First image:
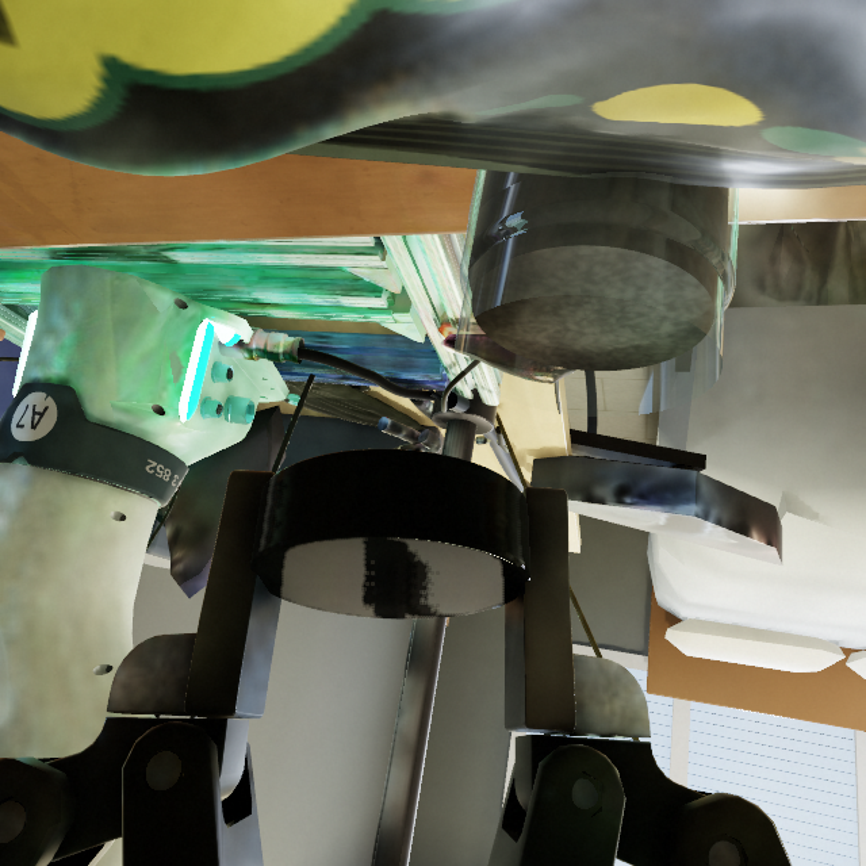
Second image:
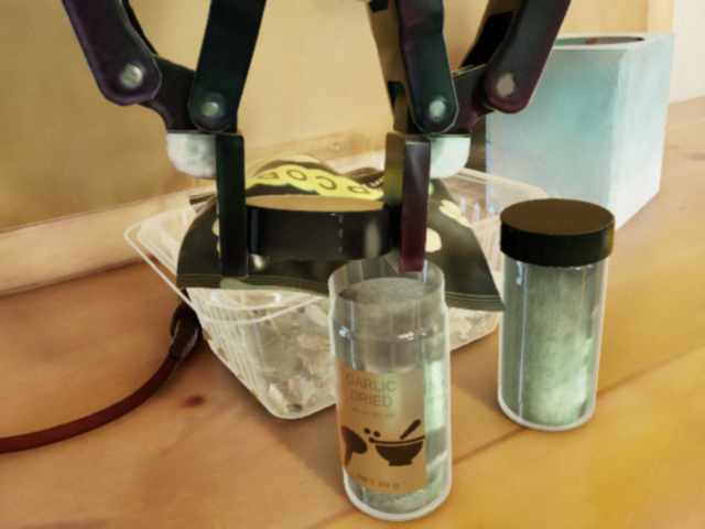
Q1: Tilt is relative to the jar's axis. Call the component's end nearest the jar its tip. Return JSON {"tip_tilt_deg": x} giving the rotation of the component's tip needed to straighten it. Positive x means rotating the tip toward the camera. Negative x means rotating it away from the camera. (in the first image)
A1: {"tip_tilt_deg": 10}

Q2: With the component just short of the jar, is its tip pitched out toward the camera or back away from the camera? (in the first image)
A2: Back away from the camera

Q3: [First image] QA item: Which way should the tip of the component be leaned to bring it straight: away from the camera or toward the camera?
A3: The tip should be leaned 10° toward the camera.

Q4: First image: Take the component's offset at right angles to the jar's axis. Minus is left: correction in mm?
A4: 26 mm

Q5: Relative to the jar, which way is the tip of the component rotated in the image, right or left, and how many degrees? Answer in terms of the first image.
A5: Left, 9 degrees

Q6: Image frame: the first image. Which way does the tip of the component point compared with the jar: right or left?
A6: Left

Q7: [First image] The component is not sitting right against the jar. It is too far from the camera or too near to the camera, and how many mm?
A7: Too far from the camera, by 18 mm.
